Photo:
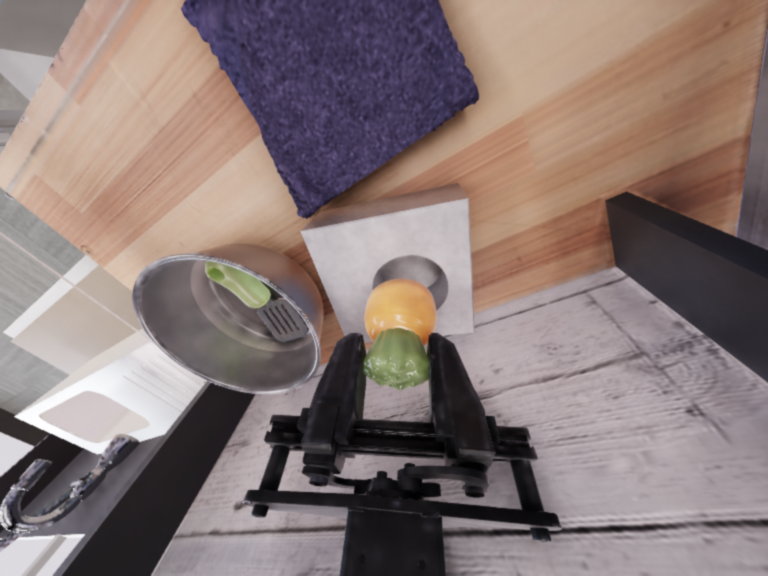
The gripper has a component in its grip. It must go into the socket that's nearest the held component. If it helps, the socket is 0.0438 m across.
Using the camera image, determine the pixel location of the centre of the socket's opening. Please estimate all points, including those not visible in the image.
x=409, y=289

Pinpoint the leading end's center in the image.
x=401, y=300

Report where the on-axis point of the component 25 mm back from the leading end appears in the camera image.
x=399, y=336

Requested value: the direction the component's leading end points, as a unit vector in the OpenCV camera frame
[0.09, -0.69, 0.72]

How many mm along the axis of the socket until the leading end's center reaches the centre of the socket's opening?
2.7 mm

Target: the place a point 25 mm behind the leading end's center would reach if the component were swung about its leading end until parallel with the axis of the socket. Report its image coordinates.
x=399, y=330

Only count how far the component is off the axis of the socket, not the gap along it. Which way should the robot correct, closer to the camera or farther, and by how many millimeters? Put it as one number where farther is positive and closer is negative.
-6.0 mm

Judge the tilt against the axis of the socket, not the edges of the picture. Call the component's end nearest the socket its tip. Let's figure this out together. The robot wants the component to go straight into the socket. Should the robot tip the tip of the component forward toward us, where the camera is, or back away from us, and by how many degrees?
Back away from us, 10 degrees.

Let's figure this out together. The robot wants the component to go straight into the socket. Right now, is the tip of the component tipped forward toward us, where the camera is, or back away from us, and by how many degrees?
Forward toward us, 10 degrees.

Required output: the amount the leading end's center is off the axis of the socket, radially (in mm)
7.5
